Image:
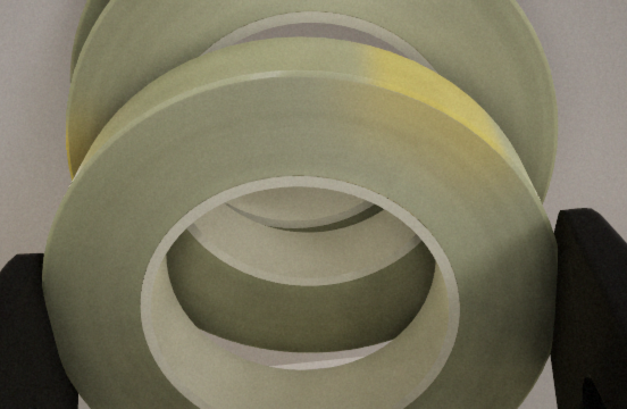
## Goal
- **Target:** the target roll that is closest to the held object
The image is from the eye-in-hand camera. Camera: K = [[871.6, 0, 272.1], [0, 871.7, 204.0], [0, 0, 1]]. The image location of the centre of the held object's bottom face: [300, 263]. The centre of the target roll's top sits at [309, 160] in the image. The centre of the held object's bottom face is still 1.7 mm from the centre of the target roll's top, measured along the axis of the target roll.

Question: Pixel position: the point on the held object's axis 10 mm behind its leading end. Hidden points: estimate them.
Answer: [298, 316]

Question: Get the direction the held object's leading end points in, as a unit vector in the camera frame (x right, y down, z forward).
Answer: [0.04, -0.47, 0.88]

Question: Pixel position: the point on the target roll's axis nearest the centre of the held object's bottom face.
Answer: [309, 167]

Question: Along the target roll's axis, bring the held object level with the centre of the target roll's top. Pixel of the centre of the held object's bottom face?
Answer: [300, 255]

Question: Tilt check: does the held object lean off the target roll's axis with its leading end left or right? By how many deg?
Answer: right, 0.8 degrees

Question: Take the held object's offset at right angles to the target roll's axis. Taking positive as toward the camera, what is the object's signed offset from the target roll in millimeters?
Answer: -11.8 mm

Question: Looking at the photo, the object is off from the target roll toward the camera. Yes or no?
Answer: No

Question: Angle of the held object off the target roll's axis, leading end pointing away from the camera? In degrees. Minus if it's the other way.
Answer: 0.1
